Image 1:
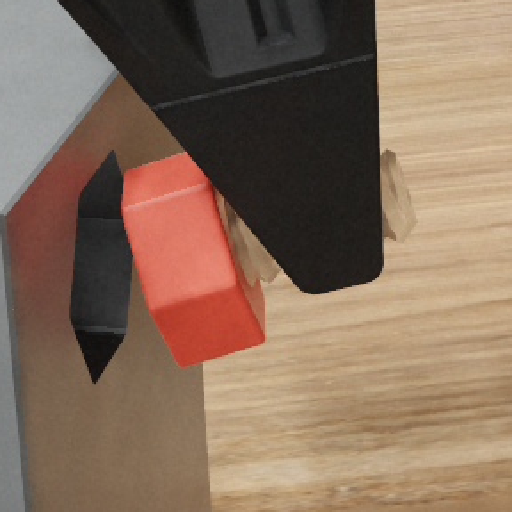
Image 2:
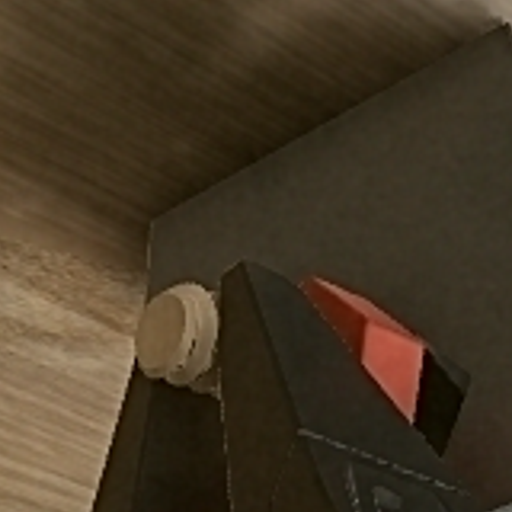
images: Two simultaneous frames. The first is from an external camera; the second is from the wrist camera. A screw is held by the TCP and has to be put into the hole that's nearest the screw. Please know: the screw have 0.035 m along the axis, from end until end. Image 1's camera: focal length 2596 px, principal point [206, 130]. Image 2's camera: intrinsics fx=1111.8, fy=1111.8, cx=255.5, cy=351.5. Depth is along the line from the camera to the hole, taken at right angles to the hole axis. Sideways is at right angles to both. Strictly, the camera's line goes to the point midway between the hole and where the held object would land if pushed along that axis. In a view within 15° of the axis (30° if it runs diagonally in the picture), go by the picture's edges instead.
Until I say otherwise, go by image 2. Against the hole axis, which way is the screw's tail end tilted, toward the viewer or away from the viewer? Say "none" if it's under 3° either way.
toward

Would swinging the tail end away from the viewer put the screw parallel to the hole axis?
yes

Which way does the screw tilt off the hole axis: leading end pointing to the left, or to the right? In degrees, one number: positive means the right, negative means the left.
19
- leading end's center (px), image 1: [150, 269]
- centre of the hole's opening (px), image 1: [103, 266]
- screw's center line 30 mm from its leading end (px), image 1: [368, 202]
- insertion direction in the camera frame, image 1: [-0.97, -0.04, 0.25]
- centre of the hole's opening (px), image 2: [375, 418]
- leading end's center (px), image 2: [352, 393]
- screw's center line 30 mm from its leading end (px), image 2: [193, 338]
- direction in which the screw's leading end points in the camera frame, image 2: [0.71, 0.25, 0.66]
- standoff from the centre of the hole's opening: 6.4 mm
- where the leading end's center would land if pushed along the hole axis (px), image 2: [375, 418]
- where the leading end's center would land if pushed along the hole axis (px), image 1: [103, 267]

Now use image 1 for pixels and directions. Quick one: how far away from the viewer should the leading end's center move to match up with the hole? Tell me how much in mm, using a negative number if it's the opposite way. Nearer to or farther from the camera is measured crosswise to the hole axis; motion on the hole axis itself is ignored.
0.0

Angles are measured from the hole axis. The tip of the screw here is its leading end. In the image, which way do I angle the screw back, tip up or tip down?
Tip up
